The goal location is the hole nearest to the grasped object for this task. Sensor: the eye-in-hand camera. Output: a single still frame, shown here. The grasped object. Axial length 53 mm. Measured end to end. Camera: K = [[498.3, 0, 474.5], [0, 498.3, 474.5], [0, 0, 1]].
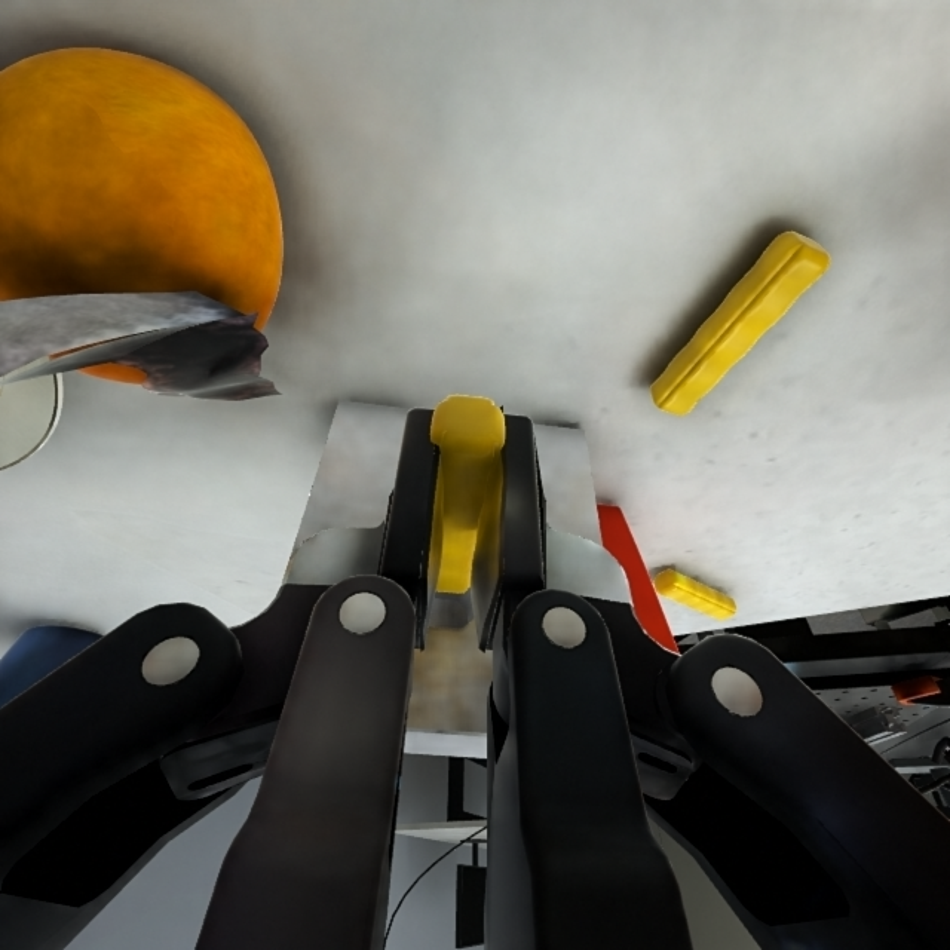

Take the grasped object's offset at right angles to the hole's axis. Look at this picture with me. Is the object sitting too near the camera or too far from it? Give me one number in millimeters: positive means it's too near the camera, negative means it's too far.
-5.6 mm
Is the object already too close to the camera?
No
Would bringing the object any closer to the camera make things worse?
No
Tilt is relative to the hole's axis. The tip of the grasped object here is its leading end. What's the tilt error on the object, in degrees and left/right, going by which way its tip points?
2° right
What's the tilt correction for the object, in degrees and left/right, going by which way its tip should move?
2° left
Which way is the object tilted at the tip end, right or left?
Right
